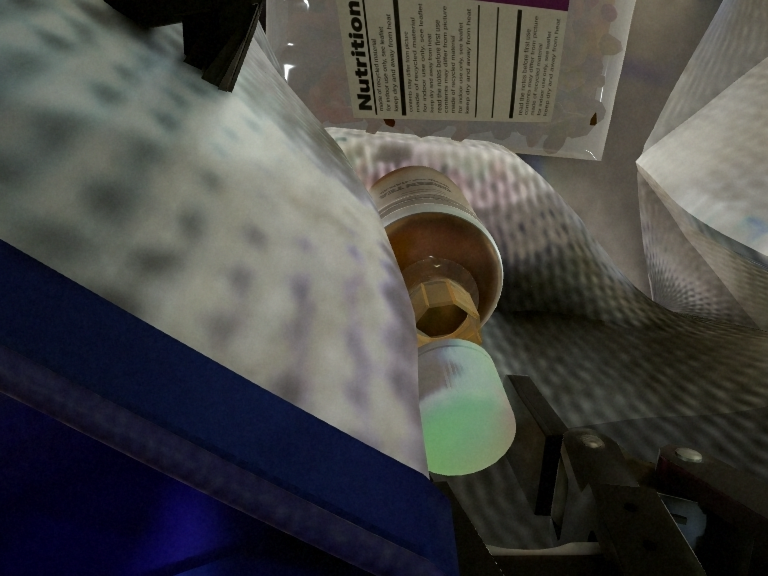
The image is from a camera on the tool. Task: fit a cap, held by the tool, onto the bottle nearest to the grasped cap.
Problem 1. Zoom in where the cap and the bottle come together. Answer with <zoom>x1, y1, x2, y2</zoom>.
<zoom>320, 240, 550, 470</zoom>
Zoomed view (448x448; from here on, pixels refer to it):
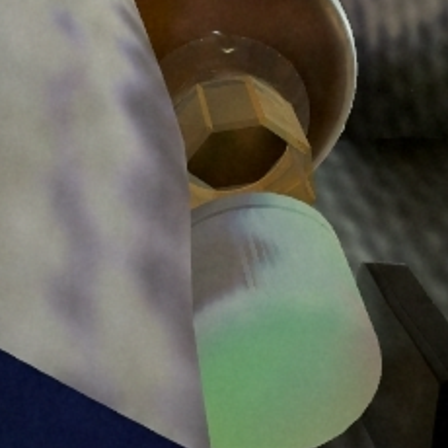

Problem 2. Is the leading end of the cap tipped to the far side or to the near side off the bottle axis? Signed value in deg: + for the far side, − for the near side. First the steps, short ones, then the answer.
If it were straight, the cap would be seen about 30° from end-on
It's seen about 42° from end-on
Its back end leans 42 - 30 = 12° to the far side, so its leading end points to the near side
Final answer: -12

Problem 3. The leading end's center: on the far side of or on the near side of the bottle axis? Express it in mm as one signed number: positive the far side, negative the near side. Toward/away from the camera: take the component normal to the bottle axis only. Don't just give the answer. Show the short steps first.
Leading end at [243, 271], bottle at [244, 185]
Gap along the axis ≈ 23.2 mm
Pushed straight on, it lands at [227, 205]
Its miss has a component of 15.6 px to the far side
Scale that way ≈ 5.24 px/mm
Offset = 15.6 / 5.24 = 3.0 mm
Final answer: 3.0

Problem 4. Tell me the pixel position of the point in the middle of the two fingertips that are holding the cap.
[249, 321]

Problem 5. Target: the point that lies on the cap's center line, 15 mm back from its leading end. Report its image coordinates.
[257, 340]

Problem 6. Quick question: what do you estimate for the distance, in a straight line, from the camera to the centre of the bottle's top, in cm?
19.7 cm

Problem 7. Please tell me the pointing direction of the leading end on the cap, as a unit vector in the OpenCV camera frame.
[-0.04, -0.53, 0.85]

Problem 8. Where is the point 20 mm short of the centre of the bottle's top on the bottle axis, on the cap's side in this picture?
[258, 239]

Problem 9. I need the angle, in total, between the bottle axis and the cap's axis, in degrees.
12
